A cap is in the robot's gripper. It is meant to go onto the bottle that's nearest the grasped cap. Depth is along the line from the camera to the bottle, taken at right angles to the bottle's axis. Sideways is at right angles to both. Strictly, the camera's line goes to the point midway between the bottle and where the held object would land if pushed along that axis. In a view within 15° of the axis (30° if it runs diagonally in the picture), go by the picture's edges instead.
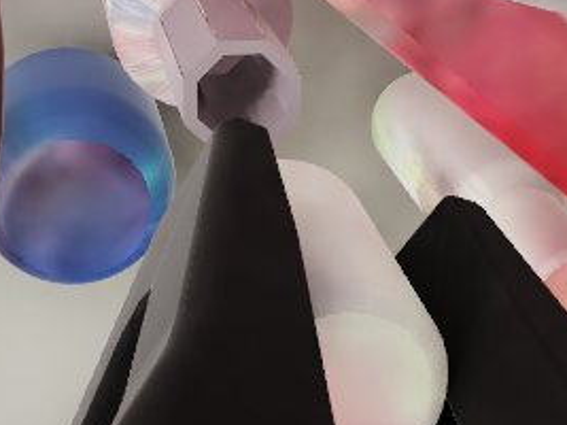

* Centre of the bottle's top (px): [242, 98]
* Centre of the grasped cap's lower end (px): [272, 242]
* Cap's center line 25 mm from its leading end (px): [335, 391]
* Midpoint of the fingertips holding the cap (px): [321, 209]
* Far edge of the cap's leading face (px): [308, 316]
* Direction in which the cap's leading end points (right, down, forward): [-0.18, -0.39, 0.90]
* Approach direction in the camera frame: [-0.19, -0.39, 0.90]
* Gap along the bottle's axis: 0.0197 m
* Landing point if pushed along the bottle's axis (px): [237, 161]
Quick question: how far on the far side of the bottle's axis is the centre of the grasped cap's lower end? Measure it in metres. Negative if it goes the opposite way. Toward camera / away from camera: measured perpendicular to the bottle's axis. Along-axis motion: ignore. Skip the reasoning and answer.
+0.0060
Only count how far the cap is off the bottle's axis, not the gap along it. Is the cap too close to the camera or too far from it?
Too far
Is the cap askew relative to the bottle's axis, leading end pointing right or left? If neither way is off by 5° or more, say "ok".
ok
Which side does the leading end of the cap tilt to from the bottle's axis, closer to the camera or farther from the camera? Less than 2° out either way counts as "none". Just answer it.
none
